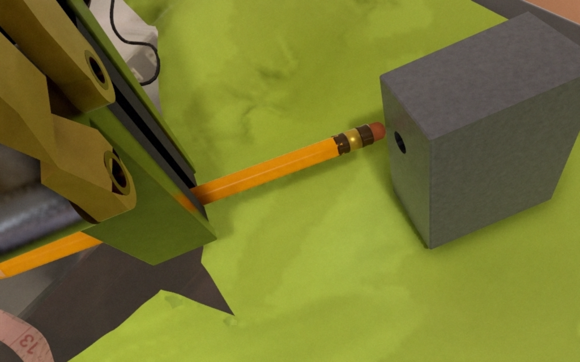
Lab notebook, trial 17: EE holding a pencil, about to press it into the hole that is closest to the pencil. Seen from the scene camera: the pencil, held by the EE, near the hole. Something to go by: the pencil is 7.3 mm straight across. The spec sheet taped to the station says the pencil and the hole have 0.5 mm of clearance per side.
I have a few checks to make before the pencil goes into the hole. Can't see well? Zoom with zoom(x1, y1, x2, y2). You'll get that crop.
zoom(270, 40, 430, 200)
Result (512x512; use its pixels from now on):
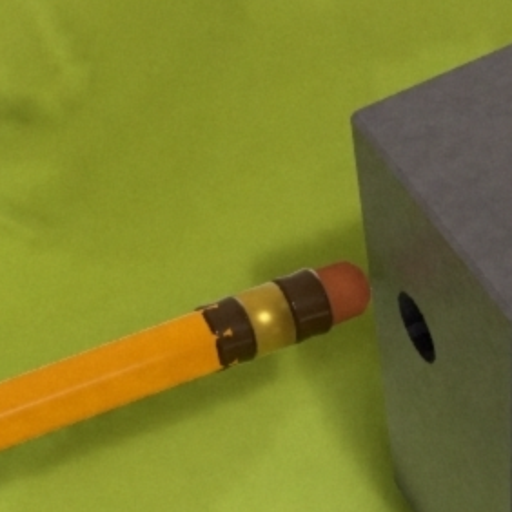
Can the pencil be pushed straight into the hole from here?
No. Swing the pencil's tail end 3° toward the bottom of the picture and 7° away from the viewer, pivoting on its leading end. Move the pencil 6.5 mm toward the bottom of the picture and 1.1 mm toward the viewer. Then slide it straight in.
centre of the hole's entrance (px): (416, 327)
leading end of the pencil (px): (363, 283)
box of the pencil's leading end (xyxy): [349, 256, 377, 310]
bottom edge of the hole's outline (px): (432, 364)
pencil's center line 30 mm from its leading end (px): (100, 379)
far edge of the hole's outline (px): (406, 330)
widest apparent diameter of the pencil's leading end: 57 px
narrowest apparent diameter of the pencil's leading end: 20 px
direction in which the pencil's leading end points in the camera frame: [0.93, -0.35, 0.10]
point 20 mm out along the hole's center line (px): (241, 402)
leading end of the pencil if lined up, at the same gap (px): (389, 339)
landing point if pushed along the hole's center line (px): (389, 272)
